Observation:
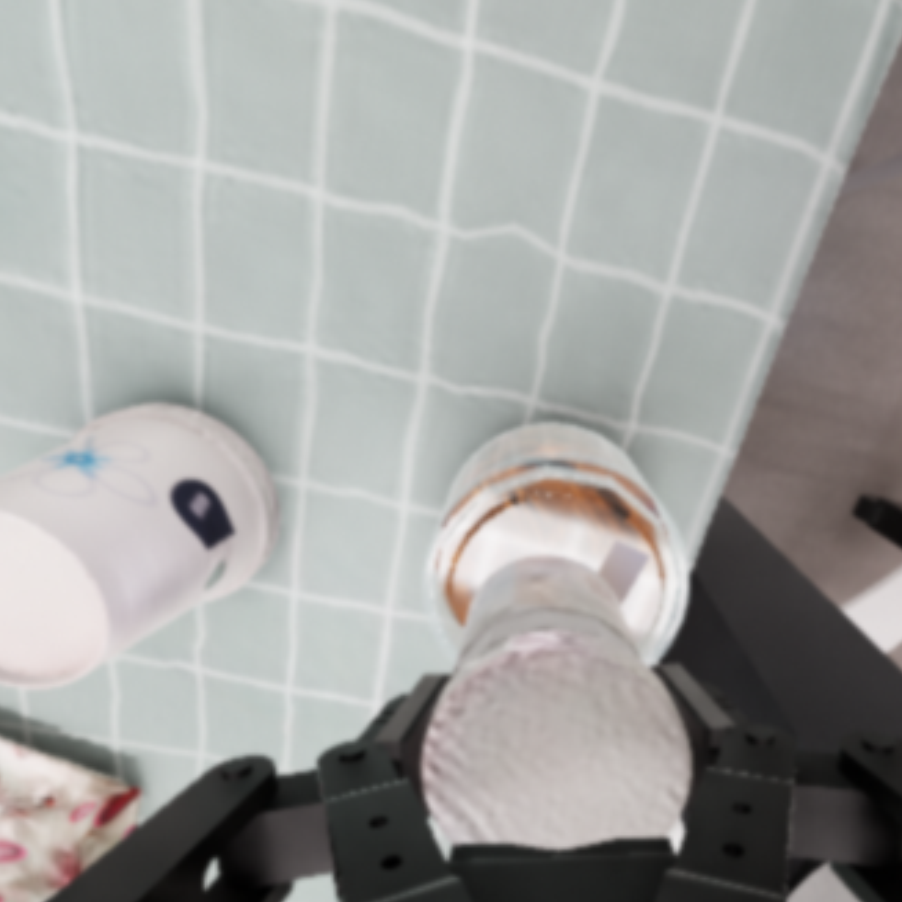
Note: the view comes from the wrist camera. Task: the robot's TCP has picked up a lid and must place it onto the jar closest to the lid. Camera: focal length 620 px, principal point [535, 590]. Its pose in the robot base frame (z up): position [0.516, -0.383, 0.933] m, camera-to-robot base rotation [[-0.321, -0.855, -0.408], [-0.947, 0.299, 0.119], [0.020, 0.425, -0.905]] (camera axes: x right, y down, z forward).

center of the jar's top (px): [550, 714]
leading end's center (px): [554, 747]
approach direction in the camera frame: [-0.02, -0.42, 0.91]
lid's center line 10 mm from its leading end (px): [556, 774]
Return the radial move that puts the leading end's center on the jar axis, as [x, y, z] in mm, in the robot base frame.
[-2.9, 1.2, 0.0]
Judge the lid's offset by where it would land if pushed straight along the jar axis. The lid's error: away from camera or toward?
Toward the camera.
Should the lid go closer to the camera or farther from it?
Farther
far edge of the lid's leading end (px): [561, 852]
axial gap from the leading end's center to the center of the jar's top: 16 mm
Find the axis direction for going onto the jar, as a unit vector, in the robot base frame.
[0.00, 0.00, -1.00]
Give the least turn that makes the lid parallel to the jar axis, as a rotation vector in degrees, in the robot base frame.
[-1, -8, 0]
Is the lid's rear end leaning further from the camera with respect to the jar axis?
no
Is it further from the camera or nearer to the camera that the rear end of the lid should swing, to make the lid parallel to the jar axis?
further
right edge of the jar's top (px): [651, 707]
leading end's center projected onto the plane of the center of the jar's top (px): [551, 703]
